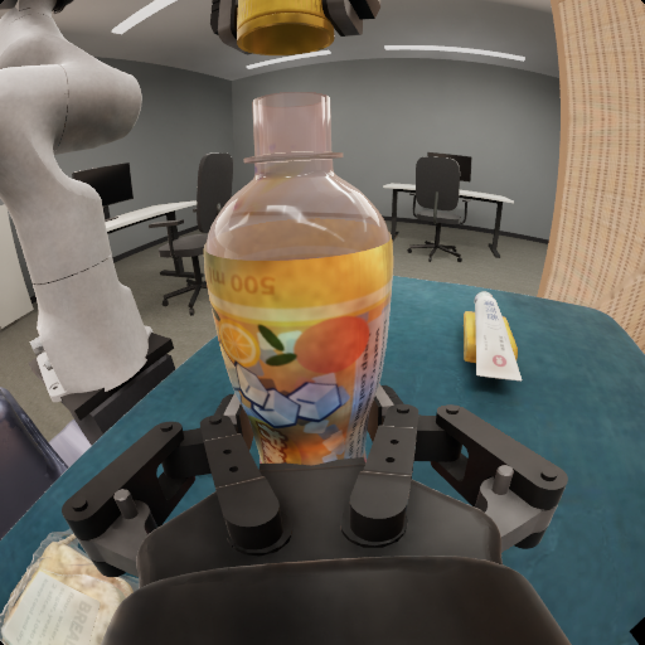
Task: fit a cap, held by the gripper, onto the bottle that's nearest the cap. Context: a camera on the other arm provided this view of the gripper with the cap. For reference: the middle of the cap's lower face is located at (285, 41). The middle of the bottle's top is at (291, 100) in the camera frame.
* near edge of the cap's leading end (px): (285, 22)
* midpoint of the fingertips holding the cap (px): (290, 19)
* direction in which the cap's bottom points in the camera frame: [0.03, 0.87, 0.48]
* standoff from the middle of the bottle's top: 20.9 mm
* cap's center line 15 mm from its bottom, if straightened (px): (285, 4)
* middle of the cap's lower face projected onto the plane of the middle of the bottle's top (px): (286, 97)
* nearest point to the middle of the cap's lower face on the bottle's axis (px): (290, 45)
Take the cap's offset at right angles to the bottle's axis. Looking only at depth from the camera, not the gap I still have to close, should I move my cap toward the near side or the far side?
Toward the far side.
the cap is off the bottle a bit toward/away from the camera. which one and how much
toward, 4.1 mm
